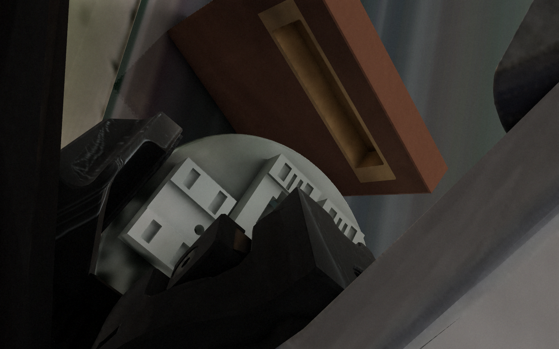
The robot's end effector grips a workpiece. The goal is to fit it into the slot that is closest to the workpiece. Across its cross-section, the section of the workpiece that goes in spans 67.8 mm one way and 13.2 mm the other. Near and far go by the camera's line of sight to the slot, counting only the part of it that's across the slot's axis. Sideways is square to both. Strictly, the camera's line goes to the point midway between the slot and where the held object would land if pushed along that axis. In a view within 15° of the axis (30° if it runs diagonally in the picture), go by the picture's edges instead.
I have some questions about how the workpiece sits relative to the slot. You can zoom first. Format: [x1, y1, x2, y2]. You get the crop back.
[170, 0, 480, 310]
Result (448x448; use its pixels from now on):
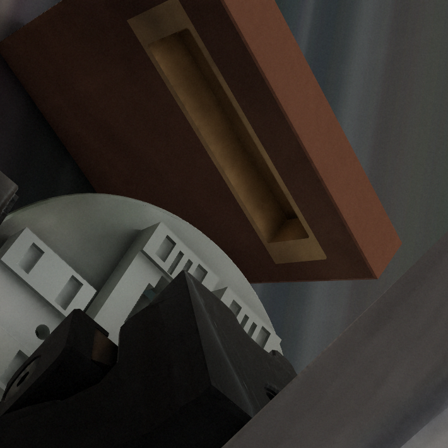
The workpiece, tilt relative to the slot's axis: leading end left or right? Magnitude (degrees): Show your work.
Leading end at [208, 255]
10 mm back along its center line: [192, 282]
If it were straight, that would be at [187, 279]
The difference has a component of 5.8 px right
At about 3.8 px/mm, that's 5.8 / 3.8 = 1.5 mm
Its back end leans asin(1.5 / 10) = 9° that way, so its leading end points left
Answer: 9 degrees left
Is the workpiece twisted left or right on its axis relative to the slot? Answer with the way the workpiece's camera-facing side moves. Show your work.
Across its leading end, its midline runs from [178, 224] to [238, 284]
Matched to the slot, that would run from [182, 223] to [233, 285]
So it's rolled about 8° left
Answer: left
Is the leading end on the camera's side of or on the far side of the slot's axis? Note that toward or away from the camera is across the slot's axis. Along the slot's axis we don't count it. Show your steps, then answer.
Leading end at [208, 255], slot at [231, 144]
Gap along the axis ≈ 31.8 mm
Pushed straight in, it lands at [269, 186]
Its miss has a component of 5.1 px away from the camera
Scale that way ≈ 2.25 px/mm
Offset = 5.1 / 2.25 = 2.3 mm
Answer: far side
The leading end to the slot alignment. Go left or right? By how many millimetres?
16.5 mm left
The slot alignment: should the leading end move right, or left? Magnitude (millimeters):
16.5 mm left
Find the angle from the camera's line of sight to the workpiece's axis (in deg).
57
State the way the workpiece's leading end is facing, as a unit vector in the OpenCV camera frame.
[0.46, -0.72, 0.52]
